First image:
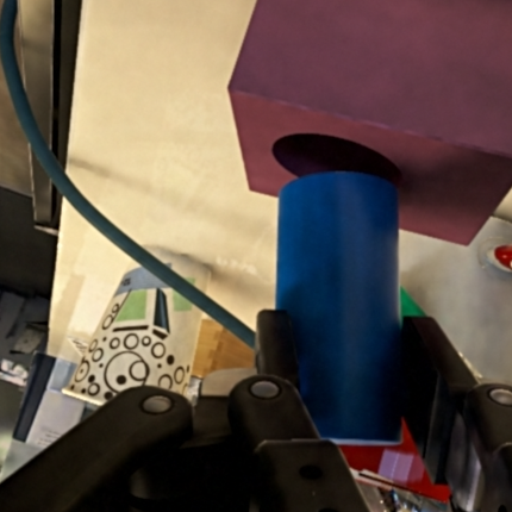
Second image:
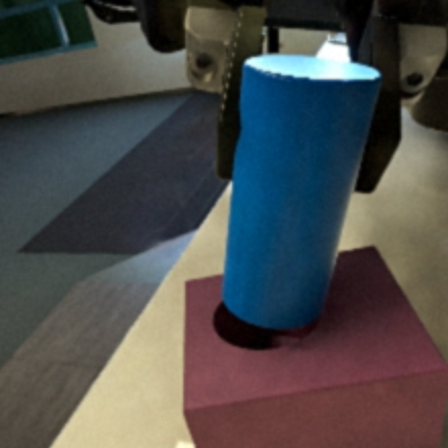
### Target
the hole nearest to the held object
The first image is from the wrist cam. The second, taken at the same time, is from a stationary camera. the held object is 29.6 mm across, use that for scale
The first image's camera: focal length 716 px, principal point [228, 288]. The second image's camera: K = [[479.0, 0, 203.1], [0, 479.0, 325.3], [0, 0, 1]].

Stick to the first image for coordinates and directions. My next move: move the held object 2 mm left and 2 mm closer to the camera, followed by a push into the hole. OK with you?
Not yet. Tilt the held object's rear end 15° left, pivoting on its leading end. Then make that move, and slide it straight in.
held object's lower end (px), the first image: [337, 194]
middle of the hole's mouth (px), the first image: [336, 166]
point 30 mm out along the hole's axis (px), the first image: [302, 278]
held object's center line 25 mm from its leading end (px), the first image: [337, 291]
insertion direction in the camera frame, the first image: [0.30, -0.94, 0.19]
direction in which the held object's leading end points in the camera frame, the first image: [0.04, -0.97, 0.24]
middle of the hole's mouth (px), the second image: [266, 312]
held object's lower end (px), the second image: [272, 299]
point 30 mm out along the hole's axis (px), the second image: [252, 224]
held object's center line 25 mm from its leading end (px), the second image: [285, 220]
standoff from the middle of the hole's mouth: 6 mm
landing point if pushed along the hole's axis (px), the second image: [274, 315]
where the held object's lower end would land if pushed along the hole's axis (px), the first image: [344, 171]

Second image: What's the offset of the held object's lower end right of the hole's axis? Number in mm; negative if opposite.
+2

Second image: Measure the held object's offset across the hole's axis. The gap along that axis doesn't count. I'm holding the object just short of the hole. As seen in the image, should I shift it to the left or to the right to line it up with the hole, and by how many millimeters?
To the left, 2 mm
